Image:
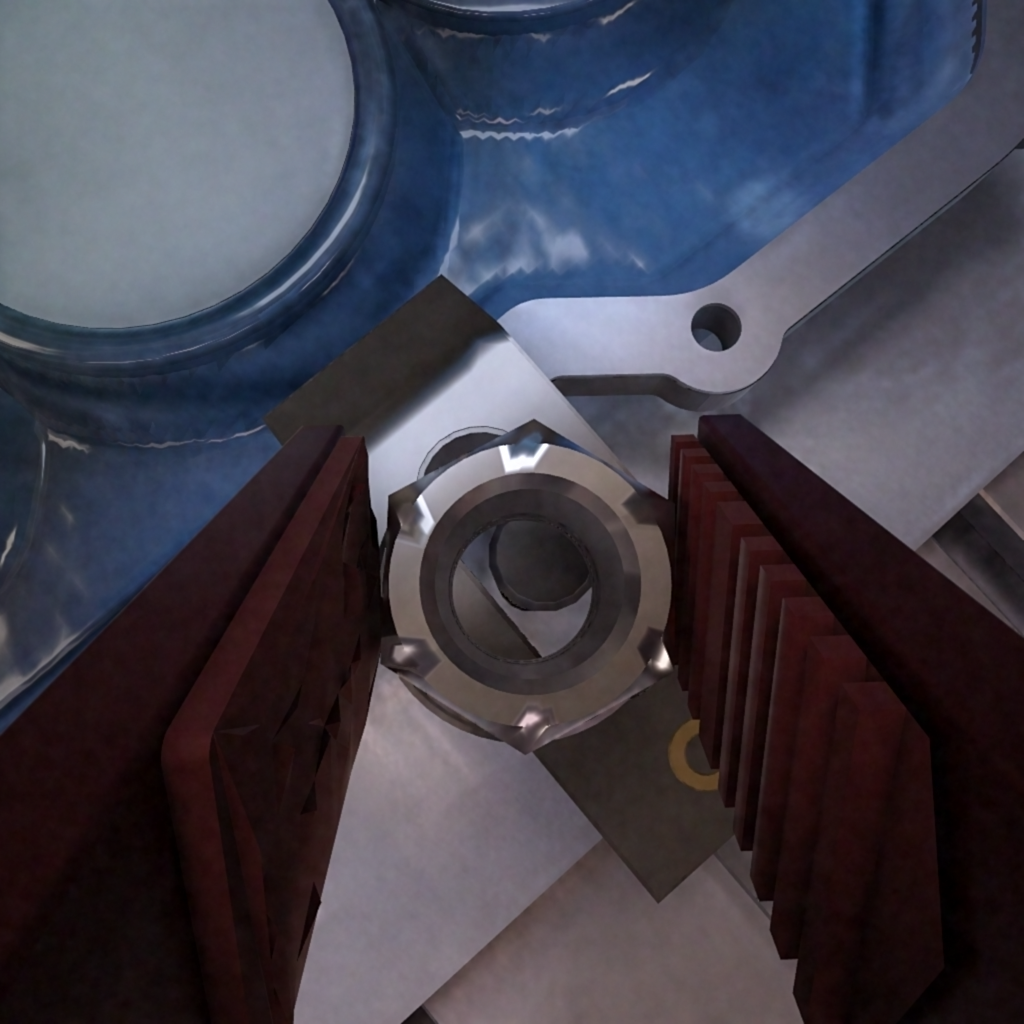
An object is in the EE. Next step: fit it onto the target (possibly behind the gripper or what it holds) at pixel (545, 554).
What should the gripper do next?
Move the object 3 mm right and 5 mm up in the image. Then guide it straight on.
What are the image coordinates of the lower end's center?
[522, 589]
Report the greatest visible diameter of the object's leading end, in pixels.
294
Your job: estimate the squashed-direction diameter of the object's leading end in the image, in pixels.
291
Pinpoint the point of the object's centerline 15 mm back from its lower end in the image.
[526, 585]
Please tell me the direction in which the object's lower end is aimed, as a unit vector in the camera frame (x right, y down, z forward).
[-0.01, 0.12, 0.99]
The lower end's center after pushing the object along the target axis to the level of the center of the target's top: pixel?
[520, 593]
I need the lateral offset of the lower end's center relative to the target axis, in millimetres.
6
